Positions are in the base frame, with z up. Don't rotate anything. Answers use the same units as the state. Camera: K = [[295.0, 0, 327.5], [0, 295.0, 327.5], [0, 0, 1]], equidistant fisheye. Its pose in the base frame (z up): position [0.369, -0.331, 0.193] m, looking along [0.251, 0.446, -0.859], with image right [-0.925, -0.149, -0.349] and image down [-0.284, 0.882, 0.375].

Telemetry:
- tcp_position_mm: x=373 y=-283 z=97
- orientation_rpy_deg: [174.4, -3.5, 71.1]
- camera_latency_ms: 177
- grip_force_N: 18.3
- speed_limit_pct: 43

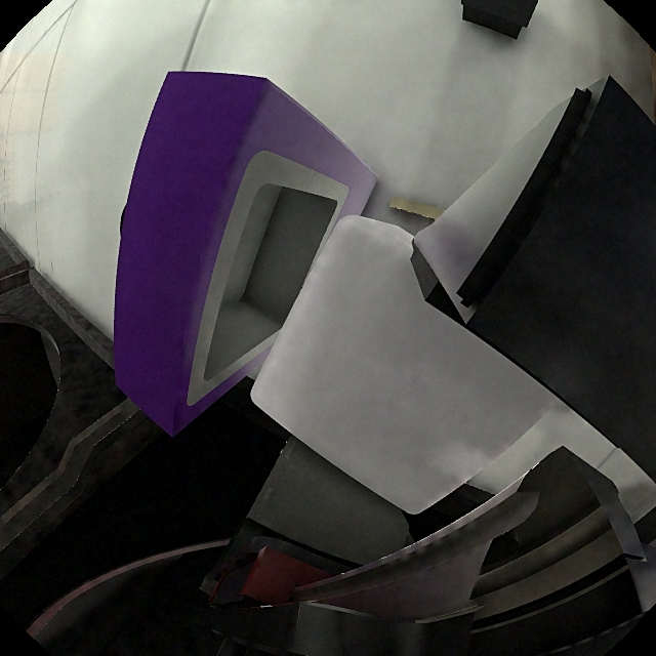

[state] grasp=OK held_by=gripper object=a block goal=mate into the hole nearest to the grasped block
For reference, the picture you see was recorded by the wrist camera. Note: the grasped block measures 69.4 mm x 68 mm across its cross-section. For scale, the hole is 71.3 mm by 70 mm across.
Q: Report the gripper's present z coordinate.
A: 97
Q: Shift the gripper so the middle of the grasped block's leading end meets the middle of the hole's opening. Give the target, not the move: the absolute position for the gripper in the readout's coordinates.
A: x=394 y=-286 z=98
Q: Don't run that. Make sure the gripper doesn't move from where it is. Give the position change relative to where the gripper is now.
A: x=0 y=0 z=0
